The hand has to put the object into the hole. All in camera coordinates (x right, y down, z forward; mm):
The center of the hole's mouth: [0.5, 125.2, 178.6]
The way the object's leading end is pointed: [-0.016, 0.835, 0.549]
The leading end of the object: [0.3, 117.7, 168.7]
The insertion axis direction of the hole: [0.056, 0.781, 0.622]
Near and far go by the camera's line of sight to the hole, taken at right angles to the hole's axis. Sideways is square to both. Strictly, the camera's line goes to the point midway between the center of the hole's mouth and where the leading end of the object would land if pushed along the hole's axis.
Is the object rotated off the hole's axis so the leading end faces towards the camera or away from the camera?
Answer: Towards
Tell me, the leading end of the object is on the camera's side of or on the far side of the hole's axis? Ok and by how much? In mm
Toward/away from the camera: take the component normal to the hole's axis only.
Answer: 3 mm to the camera's side
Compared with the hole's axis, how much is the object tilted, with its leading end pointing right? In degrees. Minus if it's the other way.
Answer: -5
